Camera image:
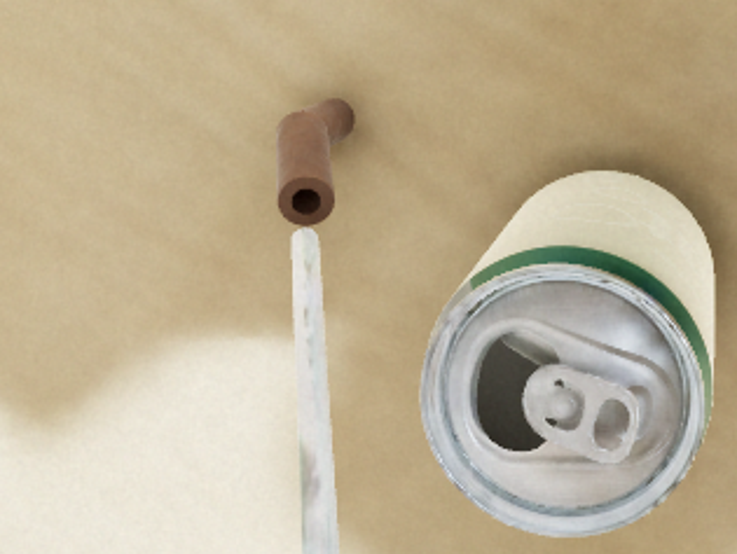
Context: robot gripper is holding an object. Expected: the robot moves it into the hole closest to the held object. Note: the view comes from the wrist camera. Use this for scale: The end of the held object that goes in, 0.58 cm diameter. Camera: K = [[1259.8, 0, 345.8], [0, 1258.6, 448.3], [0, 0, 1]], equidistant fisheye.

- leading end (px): [305, 239]
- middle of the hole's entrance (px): [306, 201]
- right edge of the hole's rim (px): [320, 200]
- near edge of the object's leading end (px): [304, 228]
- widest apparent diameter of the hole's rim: 30 px
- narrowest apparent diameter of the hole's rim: 26 px
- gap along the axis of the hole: 14 mm
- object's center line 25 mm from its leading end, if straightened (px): [308, 301]

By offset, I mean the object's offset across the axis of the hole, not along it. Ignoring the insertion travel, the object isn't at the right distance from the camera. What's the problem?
It's too far from the camera.

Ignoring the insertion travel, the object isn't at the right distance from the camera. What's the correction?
Bring it closer to the camera.

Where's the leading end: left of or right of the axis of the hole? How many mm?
1 mm left
